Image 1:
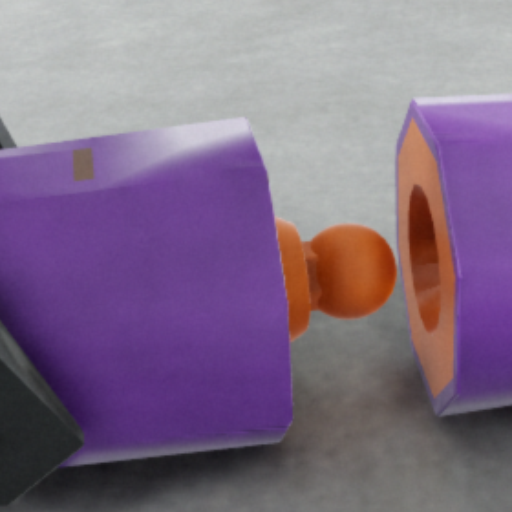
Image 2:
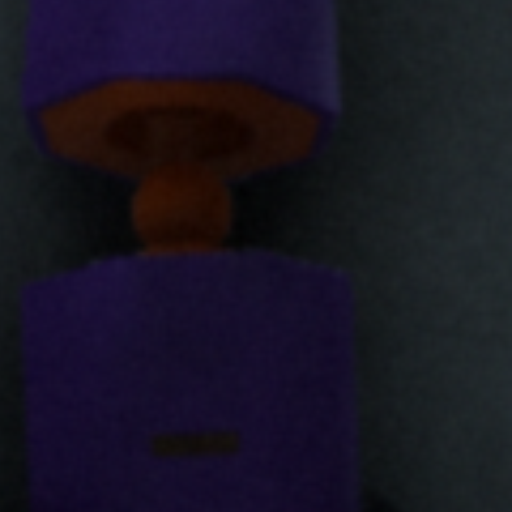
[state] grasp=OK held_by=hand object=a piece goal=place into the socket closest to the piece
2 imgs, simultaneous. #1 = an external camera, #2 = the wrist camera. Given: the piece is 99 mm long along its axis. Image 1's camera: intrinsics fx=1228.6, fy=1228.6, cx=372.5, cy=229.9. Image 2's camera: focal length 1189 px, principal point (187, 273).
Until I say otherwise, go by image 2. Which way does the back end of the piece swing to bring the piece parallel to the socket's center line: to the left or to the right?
left
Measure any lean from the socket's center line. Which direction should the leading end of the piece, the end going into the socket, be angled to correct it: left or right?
right
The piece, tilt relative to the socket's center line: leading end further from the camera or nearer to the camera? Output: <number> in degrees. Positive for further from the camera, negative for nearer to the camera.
1
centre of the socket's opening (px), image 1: (424, 259)
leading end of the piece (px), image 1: (395, 265)
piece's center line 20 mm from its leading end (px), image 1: (220, 287)
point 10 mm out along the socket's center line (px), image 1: (337, 268)
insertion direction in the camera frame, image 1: [0.98, -0.11, 0.14]
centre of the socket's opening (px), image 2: (180, 134)
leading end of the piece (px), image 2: (180, 164)
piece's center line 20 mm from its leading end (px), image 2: (187, 340)
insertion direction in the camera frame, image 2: [0.02, -0.97, 0.23]
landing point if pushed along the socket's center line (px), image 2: (180, 135)
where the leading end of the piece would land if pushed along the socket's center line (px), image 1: (424, 262)
